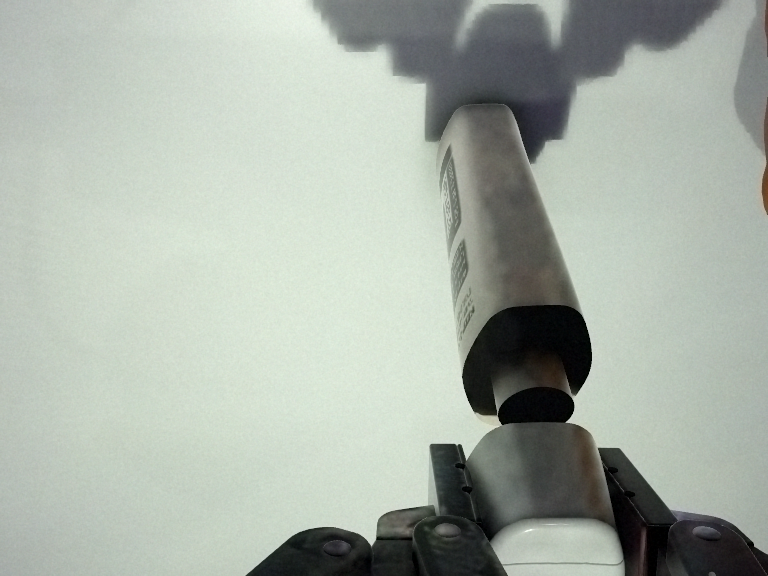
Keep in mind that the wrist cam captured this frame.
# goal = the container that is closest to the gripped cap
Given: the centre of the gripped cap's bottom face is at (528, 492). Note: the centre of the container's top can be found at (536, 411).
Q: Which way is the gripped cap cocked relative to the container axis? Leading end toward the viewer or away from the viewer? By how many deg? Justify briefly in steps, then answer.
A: If it were straight, the gripped cap would be seen about 60° from end-on
It's seen about 55° from end-on
Its rear end leans 60 - 55 = 5° toward the viewer, so its leading end points away from the viewer
Final answer: Away, 5°
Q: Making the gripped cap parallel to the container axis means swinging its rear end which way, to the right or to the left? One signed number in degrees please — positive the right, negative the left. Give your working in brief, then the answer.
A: Leading end at (528, 492)
10 mm back along its center line: (535, 533)
If it were straight, that would be at (536, 535)
The difference has a component of 0.6 px to the left
At about 4.9 px/mm, that's 0.6 / 4.9 = 0.1 mm
Its rear end leans asin(0.1 / 10) = 1° that way, so its leading end points to the right
Final answer: +1
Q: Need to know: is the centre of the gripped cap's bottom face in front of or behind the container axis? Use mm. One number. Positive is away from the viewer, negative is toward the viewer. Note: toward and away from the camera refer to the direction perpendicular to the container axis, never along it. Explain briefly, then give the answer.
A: Leading end at (528, 492), container at (536, 411)
Gap along the axis ≈ 20.4 mm
Pushed straight on, it lands at (512, 416)
Its miss has a component of 0.0 px away from the viewer
Scale that way ≈ 2.53 px/mm
Offset = 0.0 / 2.53 = 0.0 mm
Final answer: 0.0
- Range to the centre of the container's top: 17.6 cm
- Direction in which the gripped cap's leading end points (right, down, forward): [0.00, -0.61, 0.79]
